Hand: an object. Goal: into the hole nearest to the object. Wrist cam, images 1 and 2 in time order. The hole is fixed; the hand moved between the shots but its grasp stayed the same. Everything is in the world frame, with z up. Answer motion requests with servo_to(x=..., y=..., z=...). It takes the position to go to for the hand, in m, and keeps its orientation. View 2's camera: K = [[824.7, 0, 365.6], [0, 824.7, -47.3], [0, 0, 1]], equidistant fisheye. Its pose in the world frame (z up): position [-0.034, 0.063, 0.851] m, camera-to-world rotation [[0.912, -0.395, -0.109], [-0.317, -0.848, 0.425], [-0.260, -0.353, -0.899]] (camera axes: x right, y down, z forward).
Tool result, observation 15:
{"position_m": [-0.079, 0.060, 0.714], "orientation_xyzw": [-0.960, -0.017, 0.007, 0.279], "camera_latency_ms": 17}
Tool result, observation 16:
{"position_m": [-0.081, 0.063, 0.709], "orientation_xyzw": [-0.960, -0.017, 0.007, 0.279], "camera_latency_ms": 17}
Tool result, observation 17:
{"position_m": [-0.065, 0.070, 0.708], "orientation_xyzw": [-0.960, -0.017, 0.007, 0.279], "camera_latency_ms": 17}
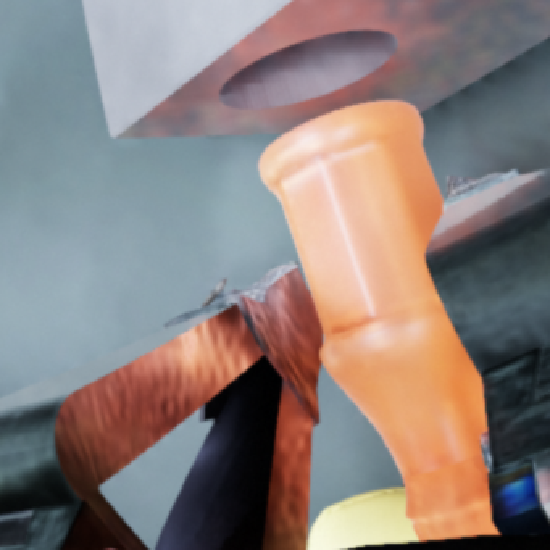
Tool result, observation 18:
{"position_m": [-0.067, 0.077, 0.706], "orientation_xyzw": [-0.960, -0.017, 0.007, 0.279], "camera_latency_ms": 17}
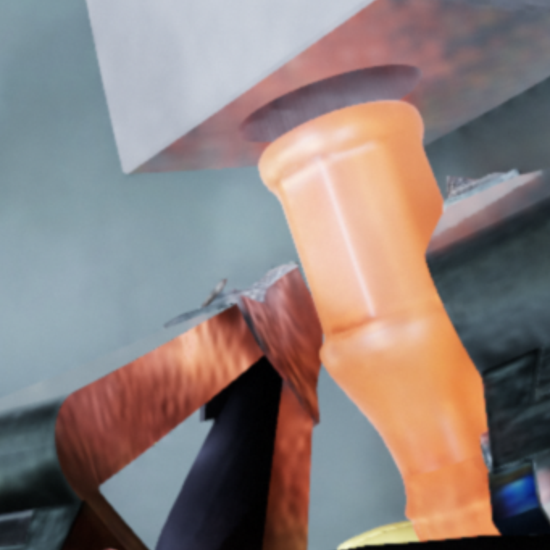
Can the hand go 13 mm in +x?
servo_to(x=-0.054, y=0.077, z=0.706)

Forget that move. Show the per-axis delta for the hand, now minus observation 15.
[0.012, 0.017, -0.008]
